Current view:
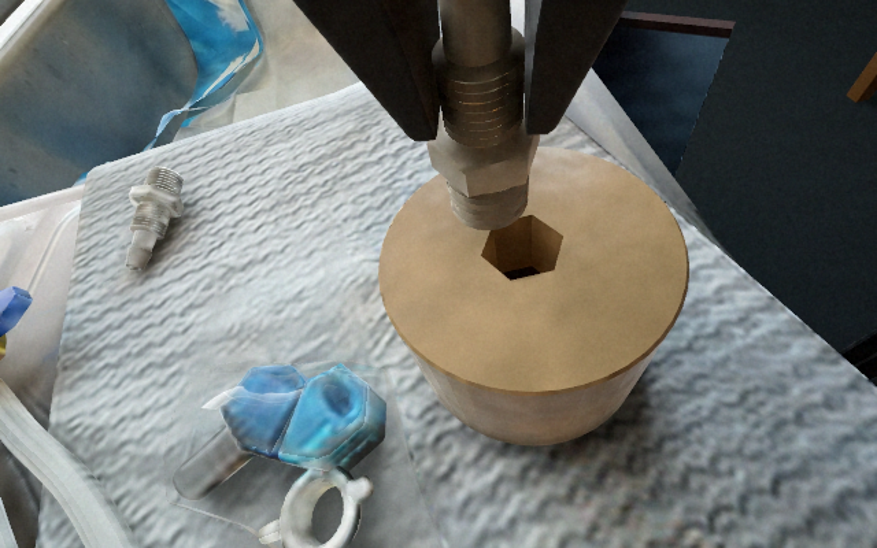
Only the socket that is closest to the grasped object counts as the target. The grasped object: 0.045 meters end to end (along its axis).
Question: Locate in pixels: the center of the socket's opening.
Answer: x=521, y=245
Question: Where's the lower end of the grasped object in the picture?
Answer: x=489, y=200
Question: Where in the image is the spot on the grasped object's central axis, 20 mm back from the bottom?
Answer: x=482, y=109
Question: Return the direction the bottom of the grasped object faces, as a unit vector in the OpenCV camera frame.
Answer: [0.15, 0.45, 0.88]
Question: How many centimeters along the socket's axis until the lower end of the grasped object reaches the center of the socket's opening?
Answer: 1.69 cm
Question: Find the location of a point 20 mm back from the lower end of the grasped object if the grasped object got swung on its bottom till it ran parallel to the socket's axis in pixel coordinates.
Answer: x=477, y=99
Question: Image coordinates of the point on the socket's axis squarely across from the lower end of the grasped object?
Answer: x=520, y=188
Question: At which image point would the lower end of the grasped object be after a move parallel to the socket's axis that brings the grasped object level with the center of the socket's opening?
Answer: x=495, y=256
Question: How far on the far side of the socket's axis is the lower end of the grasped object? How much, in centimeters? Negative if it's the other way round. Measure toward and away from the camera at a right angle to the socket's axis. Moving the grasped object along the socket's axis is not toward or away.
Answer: -0.21
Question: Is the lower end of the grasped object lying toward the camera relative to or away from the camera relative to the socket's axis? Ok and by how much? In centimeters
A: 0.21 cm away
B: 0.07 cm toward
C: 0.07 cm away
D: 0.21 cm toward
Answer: D
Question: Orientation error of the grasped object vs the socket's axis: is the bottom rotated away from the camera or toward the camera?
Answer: Away
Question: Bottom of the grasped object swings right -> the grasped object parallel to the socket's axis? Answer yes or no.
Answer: Yes
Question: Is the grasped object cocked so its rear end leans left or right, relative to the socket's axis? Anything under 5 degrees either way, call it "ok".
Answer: ok
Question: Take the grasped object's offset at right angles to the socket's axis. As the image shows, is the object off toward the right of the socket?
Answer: No
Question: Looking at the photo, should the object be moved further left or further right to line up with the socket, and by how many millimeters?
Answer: Further right, 5.6 mm
